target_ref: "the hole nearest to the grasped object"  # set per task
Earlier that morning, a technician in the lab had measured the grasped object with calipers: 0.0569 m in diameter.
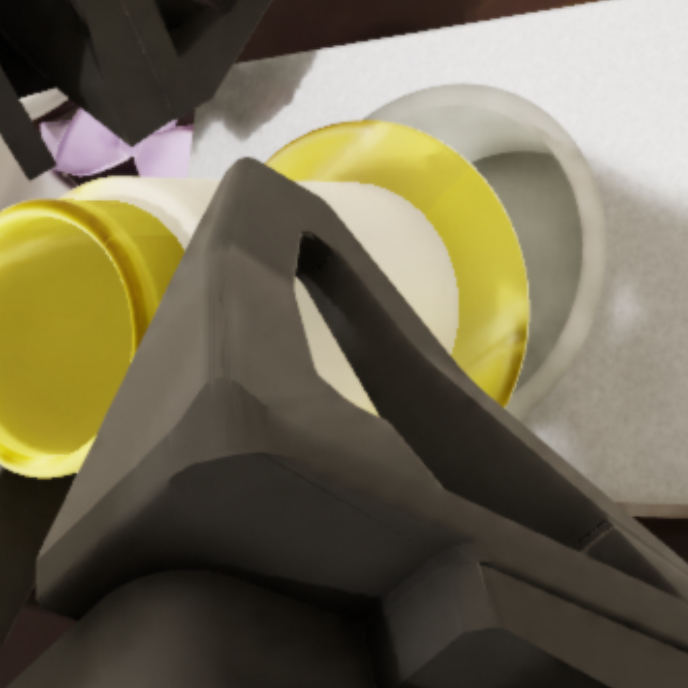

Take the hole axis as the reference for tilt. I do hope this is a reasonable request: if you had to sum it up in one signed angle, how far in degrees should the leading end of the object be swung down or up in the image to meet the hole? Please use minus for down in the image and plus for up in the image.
-12.8°
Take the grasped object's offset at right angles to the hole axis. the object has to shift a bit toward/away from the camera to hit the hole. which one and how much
away, 9 mm
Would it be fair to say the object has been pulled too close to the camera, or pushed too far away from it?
pulled
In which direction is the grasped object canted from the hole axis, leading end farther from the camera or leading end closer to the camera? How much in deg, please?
Farther, 6.7 degrees
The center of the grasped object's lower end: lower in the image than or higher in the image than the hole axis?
Lower
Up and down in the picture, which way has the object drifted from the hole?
Down
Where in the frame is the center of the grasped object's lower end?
(362, 302)
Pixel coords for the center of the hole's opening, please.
(430, 260)
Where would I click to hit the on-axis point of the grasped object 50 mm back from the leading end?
(148, 324)
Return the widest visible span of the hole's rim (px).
331 px
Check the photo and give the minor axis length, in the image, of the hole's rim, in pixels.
277 px
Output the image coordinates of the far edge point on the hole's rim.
(310, 213)
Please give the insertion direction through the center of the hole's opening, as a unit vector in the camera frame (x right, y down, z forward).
[0.49, 0.32, 0.81]
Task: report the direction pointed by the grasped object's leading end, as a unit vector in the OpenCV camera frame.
[0.47, 0.08, 0.88]
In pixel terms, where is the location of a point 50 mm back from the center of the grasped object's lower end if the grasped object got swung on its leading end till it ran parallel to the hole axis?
(146, 223)
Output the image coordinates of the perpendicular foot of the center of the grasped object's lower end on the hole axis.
(347, 223)
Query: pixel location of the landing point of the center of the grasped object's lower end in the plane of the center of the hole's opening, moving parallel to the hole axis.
(446, 333)
